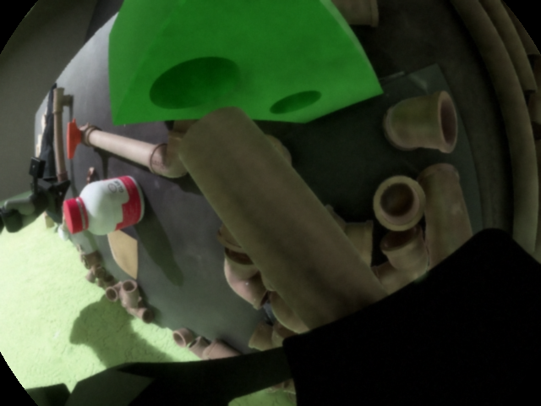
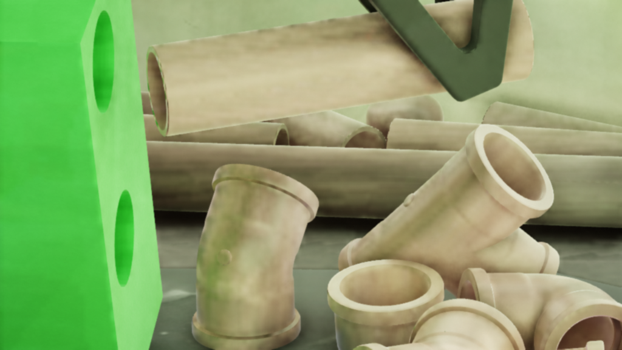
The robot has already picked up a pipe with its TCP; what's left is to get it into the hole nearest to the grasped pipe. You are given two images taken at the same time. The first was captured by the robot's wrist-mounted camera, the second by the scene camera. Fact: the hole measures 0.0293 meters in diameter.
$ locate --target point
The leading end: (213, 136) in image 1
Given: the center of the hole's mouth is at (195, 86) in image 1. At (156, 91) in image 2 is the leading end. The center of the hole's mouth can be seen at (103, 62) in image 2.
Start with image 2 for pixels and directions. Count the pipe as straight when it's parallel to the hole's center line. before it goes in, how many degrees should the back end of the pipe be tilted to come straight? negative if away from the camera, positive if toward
+22°
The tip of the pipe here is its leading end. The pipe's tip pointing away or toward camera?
toward
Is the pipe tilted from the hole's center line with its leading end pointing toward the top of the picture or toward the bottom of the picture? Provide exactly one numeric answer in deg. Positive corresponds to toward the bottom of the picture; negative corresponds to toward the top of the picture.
10
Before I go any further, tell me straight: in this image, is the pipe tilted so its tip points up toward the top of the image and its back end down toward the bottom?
No
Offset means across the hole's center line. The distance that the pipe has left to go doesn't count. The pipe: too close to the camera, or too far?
Too close
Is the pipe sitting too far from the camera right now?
No
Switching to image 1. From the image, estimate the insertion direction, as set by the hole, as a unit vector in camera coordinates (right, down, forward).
[-0.31, -0.95, -0.10]
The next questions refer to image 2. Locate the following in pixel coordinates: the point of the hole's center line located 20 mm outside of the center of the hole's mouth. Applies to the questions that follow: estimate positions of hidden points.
(173, 63)
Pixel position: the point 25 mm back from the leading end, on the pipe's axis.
(242, 78)
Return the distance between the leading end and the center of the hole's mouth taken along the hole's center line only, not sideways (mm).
15.7
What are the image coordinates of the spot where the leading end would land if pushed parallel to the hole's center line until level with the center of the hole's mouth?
(102, 90)
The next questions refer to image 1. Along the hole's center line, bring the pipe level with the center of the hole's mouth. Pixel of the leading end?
(201, 96)
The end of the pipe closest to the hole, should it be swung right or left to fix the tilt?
It should be swung right.
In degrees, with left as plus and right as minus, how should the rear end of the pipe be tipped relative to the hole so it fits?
+17°
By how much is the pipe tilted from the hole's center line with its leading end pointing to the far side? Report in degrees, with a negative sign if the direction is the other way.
16
